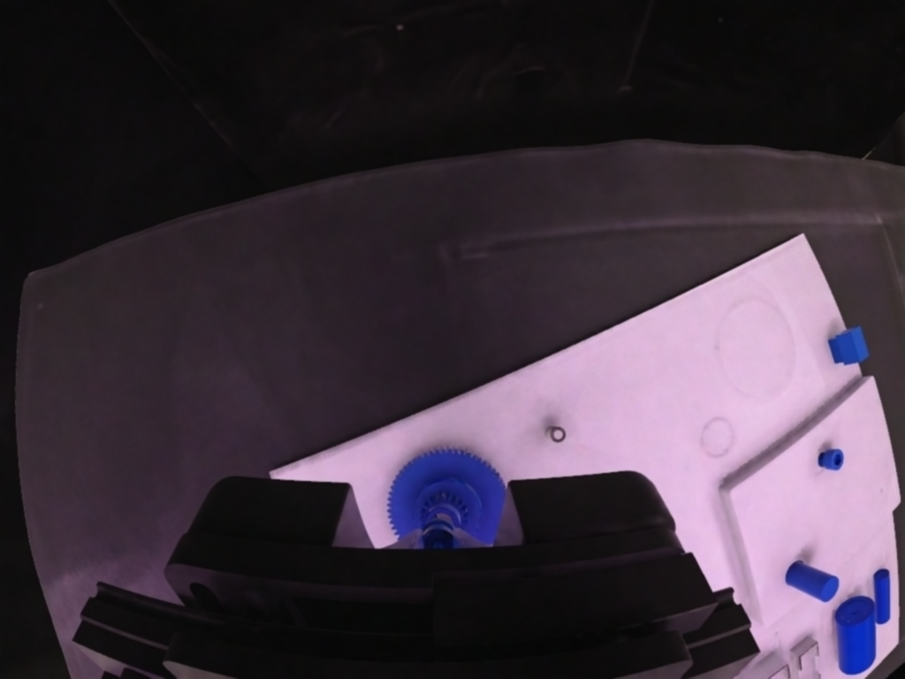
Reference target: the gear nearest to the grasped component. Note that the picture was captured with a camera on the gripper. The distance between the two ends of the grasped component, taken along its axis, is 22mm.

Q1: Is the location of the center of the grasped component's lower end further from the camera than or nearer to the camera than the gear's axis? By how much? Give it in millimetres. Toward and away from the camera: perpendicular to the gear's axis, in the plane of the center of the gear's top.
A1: 1 mm further
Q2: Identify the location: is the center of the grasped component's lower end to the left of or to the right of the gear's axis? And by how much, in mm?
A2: 0 mm
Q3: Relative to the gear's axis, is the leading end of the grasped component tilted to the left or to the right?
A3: left
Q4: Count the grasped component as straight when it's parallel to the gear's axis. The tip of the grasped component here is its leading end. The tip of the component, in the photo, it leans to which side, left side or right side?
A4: left
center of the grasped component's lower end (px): (438, 534)
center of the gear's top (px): (441, 524)
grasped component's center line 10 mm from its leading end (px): (438, 541)
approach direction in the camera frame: [0.05, 0.17, 0.98]
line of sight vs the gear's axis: 15°
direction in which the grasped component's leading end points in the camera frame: [-0.02, 0.16, 0.99]
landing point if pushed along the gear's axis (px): (441, 526)
